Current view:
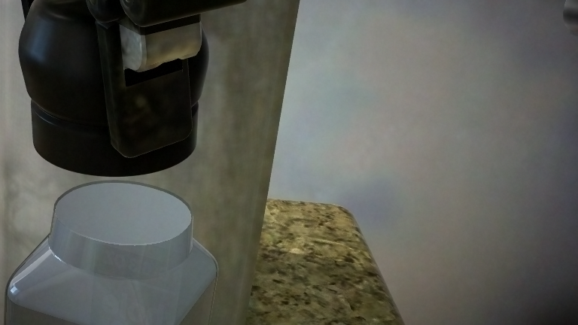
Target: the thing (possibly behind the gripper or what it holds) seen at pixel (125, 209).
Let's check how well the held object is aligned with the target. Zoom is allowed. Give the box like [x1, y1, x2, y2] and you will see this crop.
[0, 55, 270, 325]
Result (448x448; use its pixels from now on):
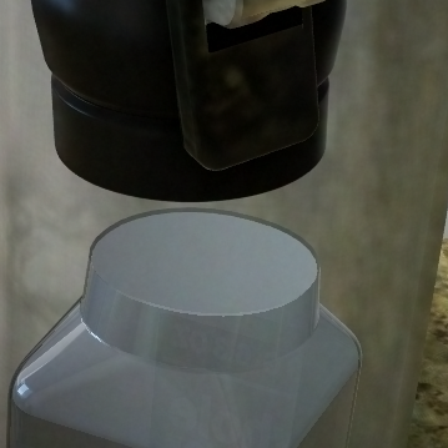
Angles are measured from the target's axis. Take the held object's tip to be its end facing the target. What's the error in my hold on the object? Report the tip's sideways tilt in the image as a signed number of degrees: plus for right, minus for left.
4°
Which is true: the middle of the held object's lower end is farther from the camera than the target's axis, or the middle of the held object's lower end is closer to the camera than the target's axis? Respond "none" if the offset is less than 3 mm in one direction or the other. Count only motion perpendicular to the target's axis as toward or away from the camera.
none
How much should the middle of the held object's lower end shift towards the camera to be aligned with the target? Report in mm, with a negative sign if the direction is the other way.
1
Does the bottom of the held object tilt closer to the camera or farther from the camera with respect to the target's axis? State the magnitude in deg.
Farther, 3 degrees
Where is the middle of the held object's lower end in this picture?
[193, 142]
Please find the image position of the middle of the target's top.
[207, 256]
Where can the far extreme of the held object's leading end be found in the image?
[198, 89]
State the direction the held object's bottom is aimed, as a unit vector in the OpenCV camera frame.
[-0.10, 0.89, 0.44]
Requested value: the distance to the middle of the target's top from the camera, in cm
25.6 cm
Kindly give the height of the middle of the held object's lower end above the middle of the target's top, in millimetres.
22 mm
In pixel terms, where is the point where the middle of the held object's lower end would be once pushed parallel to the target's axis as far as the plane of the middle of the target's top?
[183, 252]
